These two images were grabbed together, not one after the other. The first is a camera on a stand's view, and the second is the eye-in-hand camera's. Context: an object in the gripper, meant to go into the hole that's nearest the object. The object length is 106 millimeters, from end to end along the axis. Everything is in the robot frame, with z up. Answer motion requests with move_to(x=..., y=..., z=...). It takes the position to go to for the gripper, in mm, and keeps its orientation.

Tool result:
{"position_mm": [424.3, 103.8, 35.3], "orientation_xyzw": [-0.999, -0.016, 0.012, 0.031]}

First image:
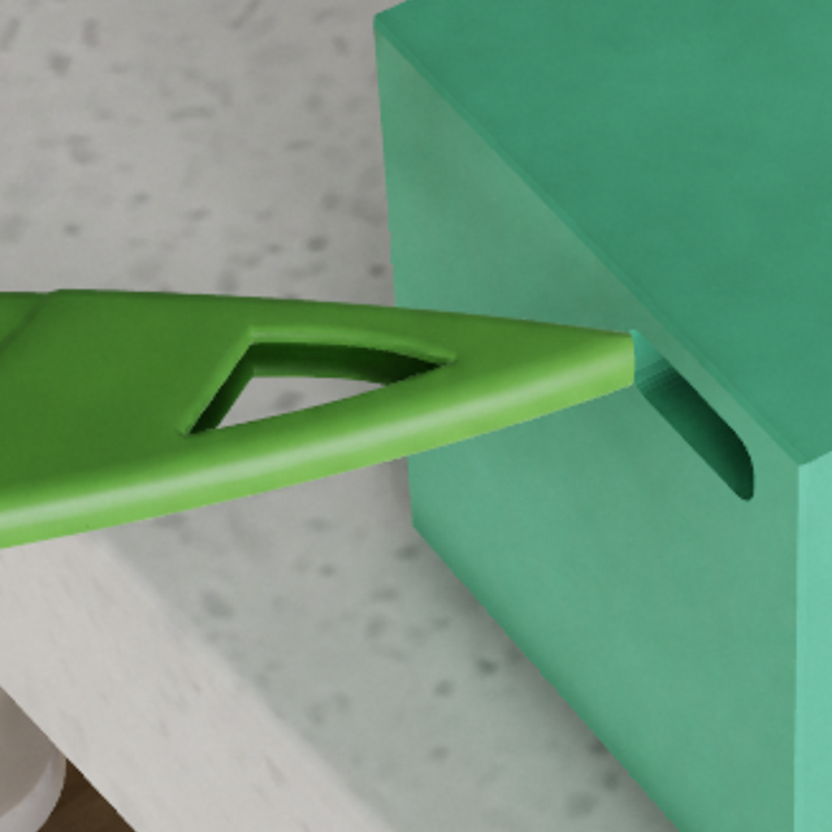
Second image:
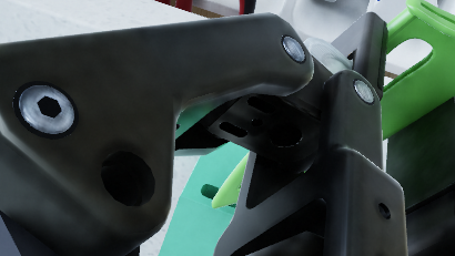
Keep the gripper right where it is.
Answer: move_to(x=424.3, y=103.8, z=35.3)
